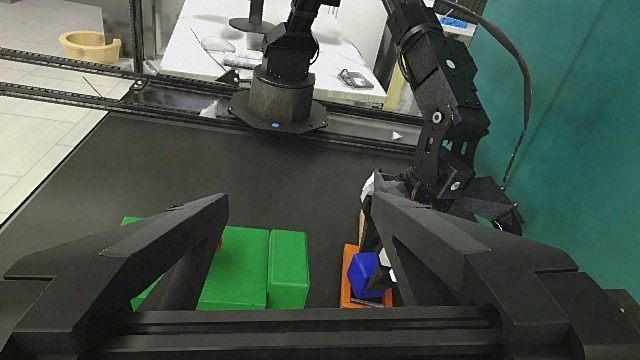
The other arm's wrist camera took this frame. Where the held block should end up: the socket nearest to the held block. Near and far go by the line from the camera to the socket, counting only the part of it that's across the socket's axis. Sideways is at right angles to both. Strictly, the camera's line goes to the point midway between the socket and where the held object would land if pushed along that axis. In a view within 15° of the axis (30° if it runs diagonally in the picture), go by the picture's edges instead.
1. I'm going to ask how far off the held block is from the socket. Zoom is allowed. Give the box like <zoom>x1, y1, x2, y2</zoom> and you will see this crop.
<zoom>300, 250, 400, 350</zoom>
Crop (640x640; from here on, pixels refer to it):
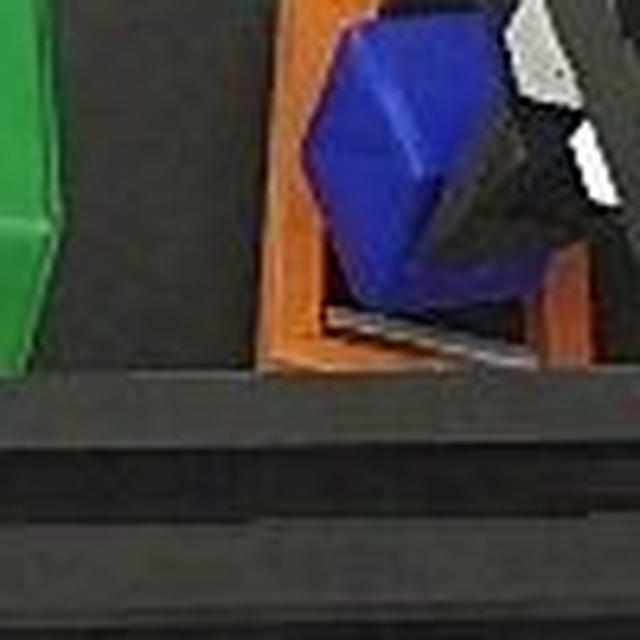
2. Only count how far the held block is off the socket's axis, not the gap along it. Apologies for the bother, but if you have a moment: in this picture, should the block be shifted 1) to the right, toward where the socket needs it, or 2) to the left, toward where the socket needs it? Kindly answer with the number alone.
1
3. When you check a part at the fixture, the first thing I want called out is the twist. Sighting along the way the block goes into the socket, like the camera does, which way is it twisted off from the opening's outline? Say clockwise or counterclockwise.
counterclockwise
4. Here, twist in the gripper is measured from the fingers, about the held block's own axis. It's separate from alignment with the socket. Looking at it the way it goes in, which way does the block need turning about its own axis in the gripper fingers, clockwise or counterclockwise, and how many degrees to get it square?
11° clockwise
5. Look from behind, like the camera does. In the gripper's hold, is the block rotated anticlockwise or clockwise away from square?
It's rotated anticlockwise by 11 degrees.
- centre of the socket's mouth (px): [434, 248]
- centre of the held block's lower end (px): [413, 228]
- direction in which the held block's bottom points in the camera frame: [-0.21, 0.81, 0.55]
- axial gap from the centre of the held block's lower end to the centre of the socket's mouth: 5 mm
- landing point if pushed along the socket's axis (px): [406, 246]
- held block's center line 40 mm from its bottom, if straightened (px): [466, 86]
